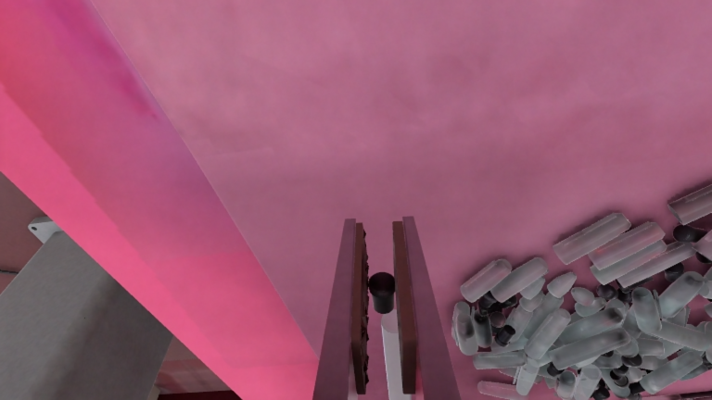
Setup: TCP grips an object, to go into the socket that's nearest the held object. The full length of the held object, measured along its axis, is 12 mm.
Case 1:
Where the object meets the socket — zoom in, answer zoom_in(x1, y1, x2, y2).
zoom_in(340, 250, 440, 350)
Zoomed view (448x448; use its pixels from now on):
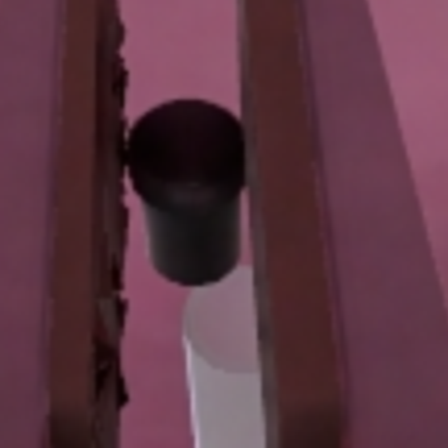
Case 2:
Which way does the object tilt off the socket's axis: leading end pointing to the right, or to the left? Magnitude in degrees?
0.6° left
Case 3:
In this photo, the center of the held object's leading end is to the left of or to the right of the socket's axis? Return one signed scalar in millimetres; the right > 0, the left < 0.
-3.3
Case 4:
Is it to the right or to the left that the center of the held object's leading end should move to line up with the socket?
right
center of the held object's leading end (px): [194, 247]
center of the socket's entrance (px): [244, 319]
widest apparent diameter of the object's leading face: 96 px
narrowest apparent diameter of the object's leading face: 76 px
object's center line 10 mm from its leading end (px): [187, 154]
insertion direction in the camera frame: [0.10, 0.78, 0.62]
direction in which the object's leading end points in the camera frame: [0.09, 0.81, 0.57]
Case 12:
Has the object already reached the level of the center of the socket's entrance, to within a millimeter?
no
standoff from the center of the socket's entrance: 9.1 mm
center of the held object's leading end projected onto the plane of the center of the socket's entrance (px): [201, 319]
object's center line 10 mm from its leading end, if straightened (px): [186, 161]
